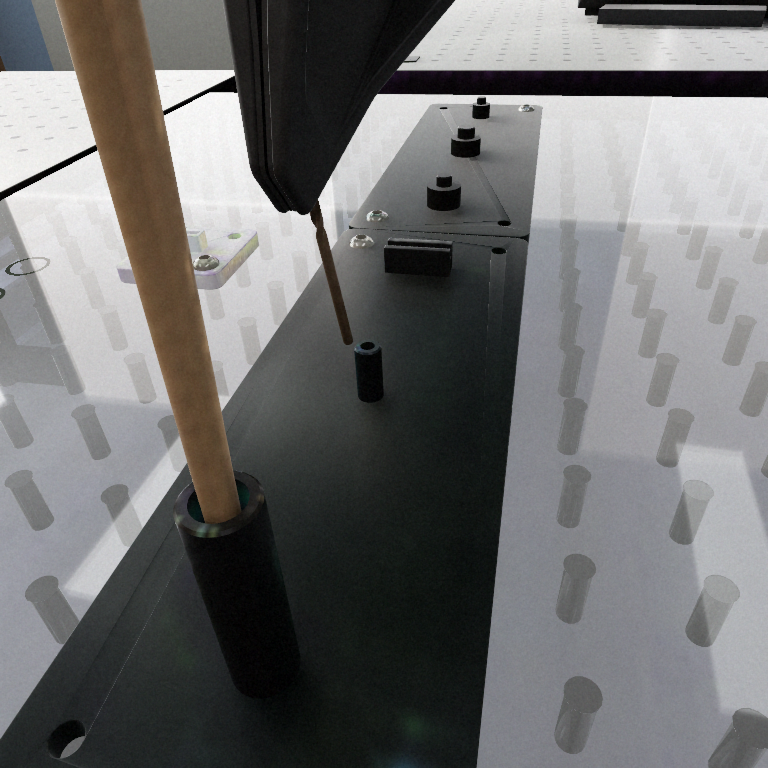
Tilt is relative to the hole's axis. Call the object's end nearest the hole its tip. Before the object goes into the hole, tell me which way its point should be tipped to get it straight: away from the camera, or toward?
Toward
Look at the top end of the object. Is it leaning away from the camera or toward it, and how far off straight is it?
Toward the camera, 9 degrees
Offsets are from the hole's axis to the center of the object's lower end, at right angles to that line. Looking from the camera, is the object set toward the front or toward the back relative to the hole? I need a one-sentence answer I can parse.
It is set toward the front.
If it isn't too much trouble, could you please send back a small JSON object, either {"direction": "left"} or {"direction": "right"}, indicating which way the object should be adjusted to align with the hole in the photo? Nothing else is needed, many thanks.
{"direction": "right"}
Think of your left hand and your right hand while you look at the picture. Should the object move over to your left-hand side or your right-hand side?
It should move over to the right-hand side.
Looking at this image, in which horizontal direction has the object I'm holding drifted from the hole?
To the left.
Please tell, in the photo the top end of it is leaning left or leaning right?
left
